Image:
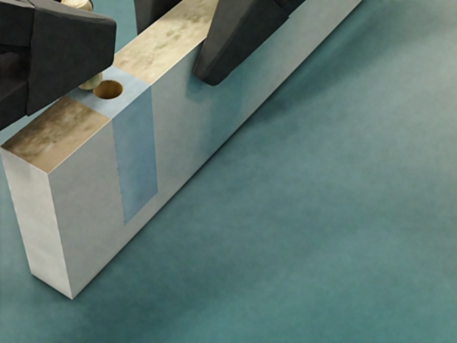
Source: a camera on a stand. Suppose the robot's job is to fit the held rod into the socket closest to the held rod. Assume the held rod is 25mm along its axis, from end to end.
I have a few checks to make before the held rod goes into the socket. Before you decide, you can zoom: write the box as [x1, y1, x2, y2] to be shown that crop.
[20, 0, 170, 150]
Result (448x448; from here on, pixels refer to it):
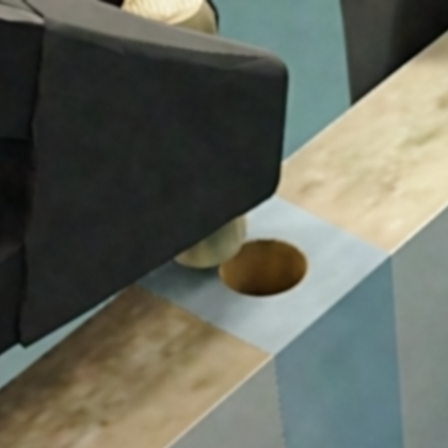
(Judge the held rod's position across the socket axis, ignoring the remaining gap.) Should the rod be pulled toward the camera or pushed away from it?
pulled
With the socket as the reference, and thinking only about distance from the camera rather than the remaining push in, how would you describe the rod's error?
Further from the camera than the target
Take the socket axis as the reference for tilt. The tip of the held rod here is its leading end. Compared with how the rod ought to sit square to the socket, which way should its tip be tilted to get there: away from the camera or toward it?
Away from the camera
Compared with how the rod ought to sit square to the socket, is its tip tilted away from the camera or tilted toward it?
Toward it
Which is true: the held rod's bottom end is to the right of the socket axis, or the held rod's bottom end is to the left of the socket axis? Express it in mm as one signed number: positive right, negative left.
-4.9
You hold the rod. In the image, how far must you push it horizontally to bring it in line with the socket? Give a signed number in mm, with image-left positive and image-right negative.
-4.9 mm
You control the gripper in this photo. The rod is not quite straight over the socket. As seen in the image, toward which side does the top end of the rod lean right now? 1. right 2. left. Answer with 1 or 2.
2
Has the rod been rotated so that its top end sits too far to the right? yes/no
no
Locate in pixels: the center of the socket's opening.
(263, 267)
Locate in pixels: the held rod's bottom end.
(205, 245)
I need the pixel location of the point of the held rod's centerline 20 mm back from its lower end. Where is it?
(171, 54)
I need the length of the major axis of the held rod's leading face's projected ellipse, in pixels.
88 px
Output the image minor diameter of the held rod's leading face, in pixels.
52 px
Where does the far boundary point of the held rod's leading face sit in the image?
(203, 219)
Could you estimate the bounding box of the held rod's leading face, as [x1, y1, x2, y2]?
[161, 219, 249, 272]
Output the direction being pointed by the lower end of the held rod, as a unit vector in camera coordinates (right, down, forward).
[0.02, 0.72, 0.69]
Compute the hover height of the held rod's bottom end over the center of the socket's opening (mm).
1.6 mm
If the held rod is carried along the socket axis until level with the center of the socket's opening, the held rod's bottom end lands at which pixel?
(207, 258)
